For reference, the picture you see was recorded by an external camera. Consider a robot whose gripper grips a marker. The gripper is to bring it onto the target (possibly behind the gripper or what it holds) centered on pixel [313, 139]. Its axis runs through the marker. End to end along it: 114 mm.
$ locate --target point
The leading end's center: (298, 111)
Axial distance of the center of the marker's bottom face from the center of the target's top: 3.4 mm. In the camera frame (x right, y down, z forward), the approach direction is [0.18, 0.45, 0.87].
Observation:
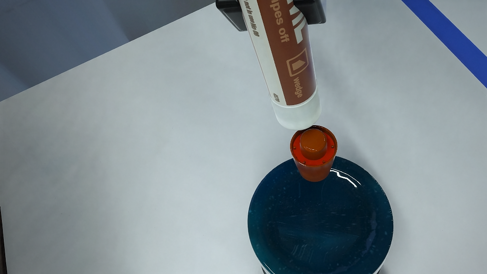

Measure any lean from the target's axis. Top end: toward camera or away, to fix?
toward
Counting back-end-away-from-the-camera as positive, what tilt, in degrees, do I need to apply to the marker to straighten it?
-3 degrees
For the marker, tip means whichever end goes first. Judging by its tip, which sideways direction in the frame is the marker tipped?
Right
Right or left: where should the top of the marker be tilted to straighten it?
right
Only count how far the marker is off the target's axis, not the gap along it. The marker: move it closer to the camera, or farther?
Closer
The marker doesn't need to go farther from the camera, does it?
No, it doesn't.
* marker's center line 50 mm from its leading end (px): (275, 17)
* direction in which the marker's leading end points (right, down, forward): [0.25, 0.49, 0.84]
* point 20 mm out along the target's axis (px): (312, 113)
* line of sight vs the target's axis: 27 degrees
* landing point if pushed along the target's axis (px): (298, 115)
